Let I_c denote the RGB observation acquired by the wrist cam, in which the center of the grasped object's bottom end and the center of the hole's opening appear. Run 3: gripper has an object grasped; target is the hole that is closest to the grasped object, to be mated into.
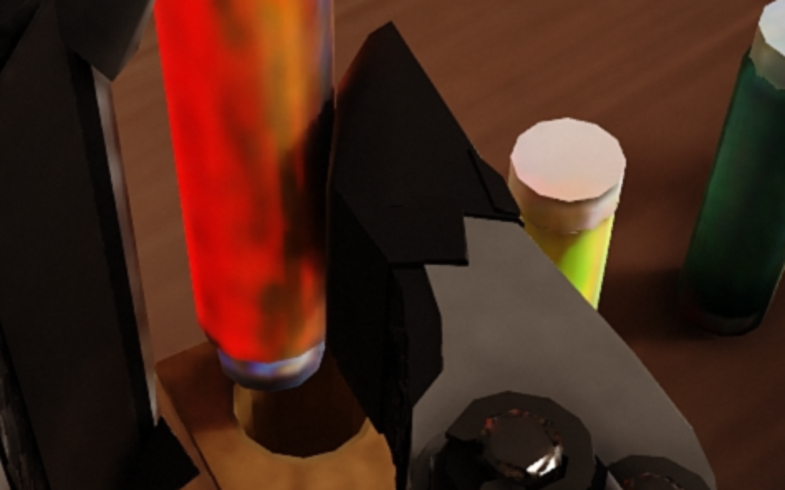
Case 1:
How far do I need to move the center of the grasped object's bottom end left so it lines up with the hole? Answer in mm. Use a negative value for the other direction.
-3.3
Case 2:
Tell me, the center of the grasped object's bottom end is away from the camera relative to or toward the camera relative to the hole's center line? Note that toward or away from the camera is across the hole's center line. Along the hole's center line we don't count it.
away
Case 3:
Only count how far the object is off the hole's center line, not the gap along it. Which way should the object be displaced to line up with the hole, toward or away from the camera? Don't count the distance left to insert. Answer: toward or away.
toward
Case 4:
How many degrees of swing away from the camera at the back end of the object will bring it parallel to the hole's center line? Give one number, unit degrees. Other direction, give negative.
-5.2
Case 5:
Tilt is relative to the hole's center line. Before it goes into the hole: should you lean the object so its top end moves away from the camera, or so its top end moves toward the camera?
toward
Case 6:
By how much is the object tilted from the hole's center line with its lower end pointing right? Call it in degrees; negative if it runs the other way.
0.4
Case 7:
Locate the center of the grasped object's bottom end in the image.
(270, 349)
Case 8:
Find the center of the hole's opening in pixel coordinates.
(302, 396)
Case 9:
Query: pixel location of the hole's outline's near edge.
(305, 458)
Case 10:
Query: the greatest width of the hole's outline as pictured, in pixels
139
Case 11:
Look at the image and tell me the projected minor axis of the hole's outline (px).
116
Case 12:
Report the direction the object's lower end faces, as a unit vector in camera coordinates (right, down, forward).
[-0.01, 0.67, 0.74]
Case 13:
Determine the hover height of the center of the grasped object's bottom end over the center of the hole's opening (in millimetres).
5.7
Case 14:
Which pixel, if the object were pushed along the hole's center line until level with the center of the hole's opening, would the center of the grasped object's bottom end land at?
(272, 377)
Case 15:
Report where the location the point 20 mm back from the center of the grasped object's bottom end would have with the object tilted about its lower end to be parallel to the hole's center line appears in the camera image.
(263, 237)
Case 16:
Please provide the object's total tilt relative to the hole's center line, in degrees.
5.2
